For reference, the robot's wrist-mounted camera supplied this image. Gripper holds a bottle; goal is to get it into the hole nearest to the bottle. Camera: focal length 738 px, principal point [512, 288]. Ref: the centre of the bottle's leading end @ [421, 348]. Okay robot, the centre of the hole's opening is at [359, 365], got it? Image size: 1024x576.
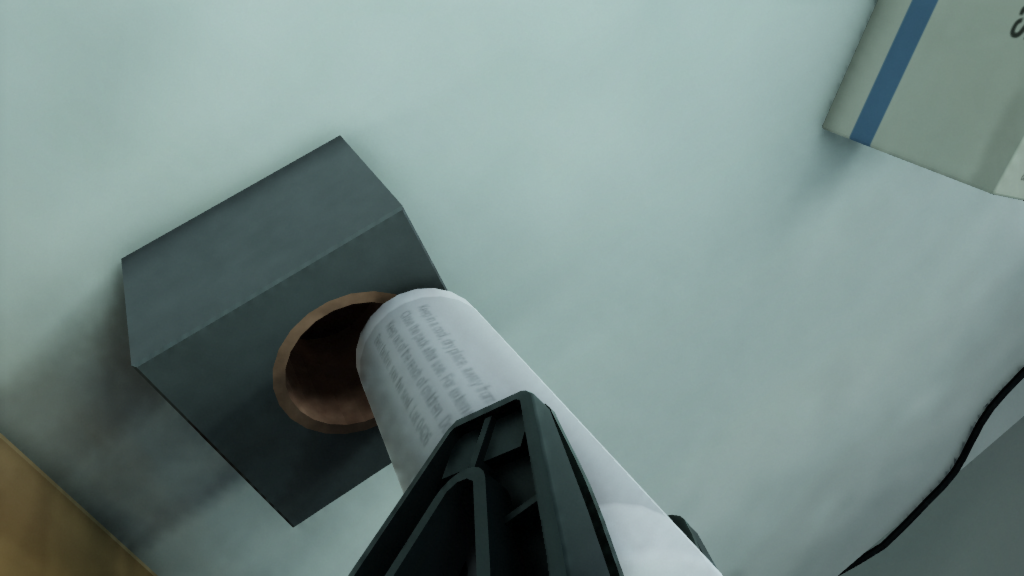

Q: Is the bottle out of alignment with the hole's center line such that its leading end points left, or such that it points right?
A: Right

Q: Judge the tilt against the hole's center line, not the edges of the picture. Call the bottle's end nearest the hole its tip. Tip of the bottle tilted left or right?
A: Right

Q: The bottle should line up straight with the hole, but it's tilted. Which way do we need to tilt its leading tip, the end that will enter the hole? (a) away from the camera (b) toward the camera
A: b

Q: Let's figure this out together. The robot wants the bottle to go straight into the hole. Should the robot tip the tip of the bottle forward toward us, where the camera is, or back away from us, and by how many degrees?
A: Forward toward us, 13.7 degrees.
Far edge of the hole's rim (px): [388, 411]
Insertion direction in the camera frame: [-0.45, -0.46, 0.77]
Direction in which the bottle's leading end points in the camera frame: [-0.34, -0.29, 0.90]
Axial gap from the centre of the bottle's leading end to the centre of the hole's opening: 5 mm
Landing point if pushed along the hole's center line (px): [412, 335]
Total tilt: 13.8 degrees
